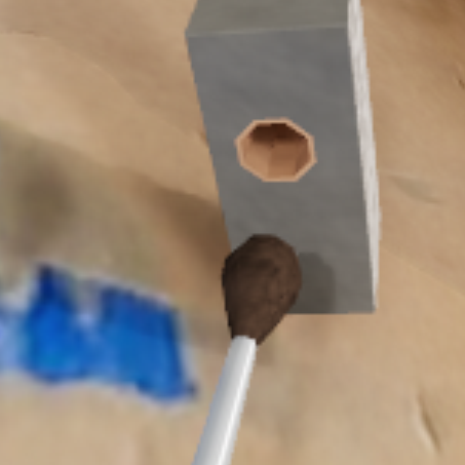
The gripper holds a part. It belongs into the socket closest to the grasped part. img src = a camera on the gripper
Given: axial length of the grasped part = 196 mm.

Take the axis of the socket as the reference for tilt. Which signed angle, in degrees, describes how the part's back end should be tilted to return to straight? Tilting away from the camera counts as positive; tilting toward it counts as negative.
-4°

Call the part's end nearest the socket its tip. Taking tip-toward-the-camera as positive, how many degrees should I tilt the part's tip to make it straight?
-4 degrees

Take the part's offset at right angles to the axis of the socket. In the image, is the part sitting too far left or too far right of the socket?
Right

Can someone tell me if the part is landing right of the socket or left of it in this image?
It's landing right of it.

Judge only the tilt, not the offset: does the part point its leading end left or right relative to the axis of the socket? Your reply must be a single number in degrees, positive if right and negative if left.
3

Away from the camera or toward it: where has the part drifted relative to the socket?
Toward it

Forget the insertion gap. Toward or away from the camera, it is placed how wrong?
Too much toward the camera
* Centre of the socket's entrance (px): [275, 151]
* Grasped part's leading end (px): [270, 246]
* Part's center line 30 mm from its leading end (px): [228, 400]
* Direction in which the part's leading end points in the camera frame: [0.23, -0.57, 0.79]
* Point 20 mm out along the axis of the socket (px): [262, 221]
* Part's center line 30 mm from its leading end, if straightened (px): [242, 394]
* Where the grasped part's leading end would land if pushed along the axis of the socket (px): [289, 137]
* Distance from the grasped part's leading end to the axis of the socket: 4 mm
